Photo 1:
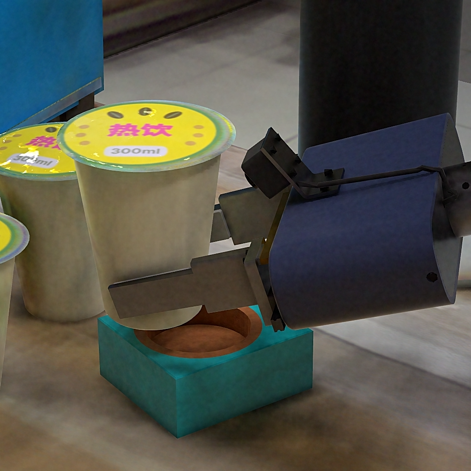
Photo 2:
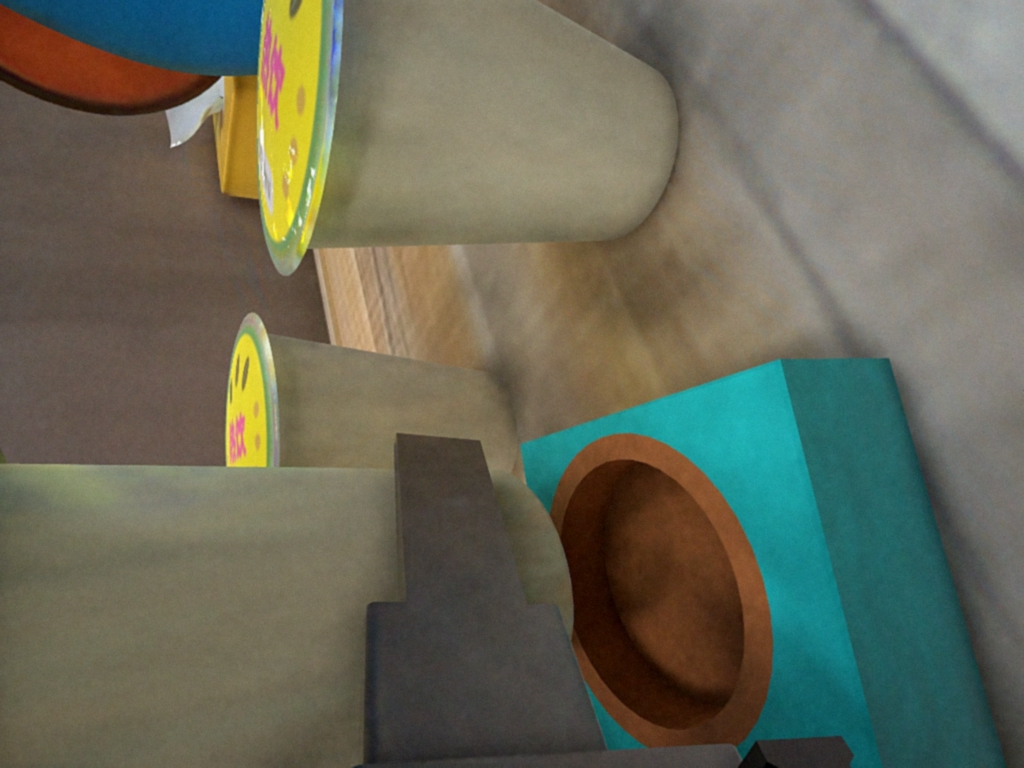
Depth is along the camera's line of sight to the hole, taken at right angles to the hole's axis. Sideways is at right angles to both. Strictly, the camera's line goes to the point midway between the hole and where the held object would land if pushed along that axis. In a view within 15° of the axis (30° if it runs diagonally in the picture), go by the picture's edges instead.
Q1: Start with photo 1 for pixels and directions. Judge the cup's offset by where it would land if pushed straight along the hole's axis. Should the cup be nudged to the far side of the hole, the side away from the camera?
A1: Yes
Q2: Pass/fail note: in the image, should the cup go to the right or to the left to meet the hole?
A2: To the right
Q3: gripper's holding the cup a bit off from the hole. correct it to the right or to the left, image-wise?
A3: to the right
